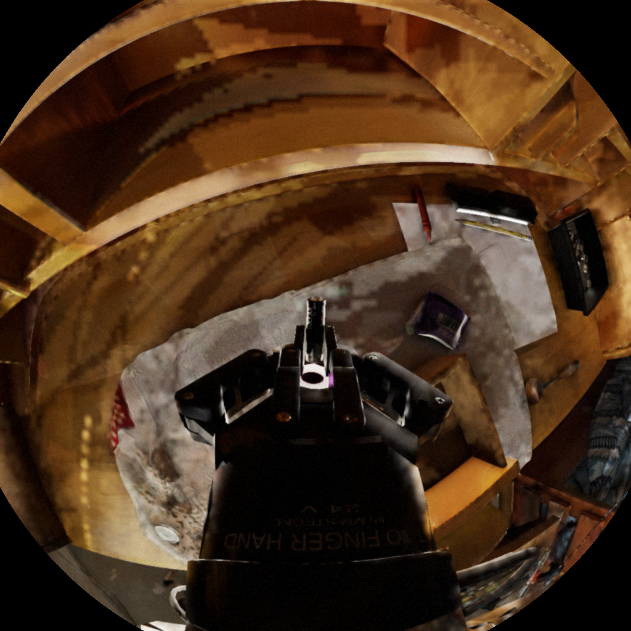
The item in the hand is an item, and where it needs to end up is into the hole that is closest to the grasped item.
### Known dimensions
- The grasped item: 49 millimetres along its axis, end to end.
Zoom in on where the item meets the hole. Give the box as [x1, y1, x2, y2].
[270, 300, 390, 420]
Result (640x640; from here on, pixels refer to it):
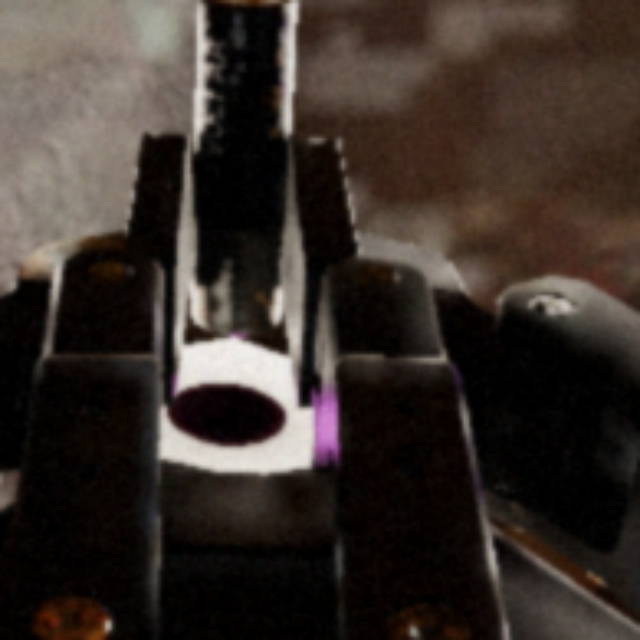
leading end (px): (235, 323)
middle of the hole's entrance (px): (226, 413)
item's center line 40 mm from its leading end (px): (255, 60)
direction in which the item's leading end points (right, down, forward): [-0.07, 0.95, 0.29]
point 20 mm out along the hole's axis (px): (237, 296)

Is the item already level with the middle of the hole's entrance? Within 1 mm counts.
no
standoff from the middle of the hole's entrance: 1.65 cm
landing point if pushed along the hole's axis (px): (226, 419)
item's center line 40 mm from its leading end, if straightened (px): (259, 59)

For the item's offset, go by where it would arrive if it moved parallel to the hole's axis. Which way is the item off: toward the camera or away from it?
Toward the camera, 1.8 mm.

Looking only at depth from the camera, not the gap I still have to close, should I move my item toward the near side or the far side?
Toward the far side.

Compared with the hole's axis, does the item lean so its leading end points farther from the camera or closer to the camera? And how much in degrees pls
farther, 1°
